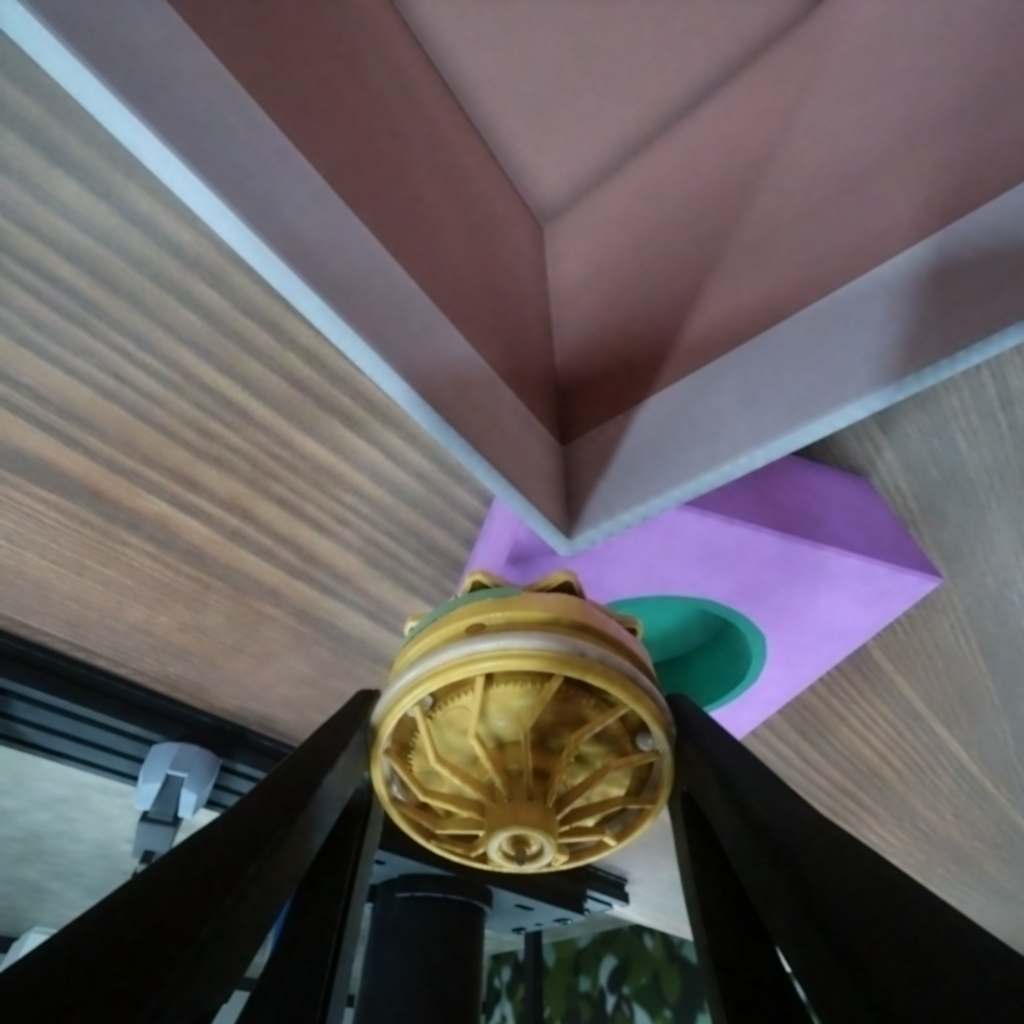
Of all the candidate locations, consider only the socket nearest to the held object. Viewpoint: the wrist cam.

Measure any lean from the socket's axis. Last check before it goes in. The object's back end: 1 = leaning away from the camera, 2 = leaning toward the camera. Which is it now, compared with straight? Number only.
2
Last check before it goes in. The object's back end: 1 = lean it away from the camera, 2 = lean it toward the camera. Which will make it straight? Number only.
1
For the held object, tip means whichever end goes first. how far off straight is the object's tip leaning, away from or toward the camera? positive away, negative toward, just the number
+15.5°
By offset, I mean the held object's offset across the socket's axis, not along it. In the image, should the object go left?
No
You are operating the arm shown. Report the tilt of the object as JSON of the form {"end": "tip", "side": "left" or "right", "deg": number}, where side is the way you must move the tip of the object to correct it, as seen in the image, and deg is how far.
{"end": "tip", "side": "right", "deg": 2.0}
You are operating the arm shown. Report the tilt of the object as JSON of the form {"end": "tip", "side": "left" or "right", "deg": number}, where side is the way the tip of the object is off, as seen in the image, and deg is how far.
{"end": "tip", "side": "left", "deg": 2.0}
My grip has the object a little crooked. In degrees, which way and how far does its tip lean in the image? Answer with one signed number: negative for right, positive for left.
2.0°
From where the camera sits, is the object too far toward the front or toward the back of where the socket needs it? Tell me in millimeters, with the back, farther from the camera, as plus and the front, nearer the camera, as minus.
-39.5 mm
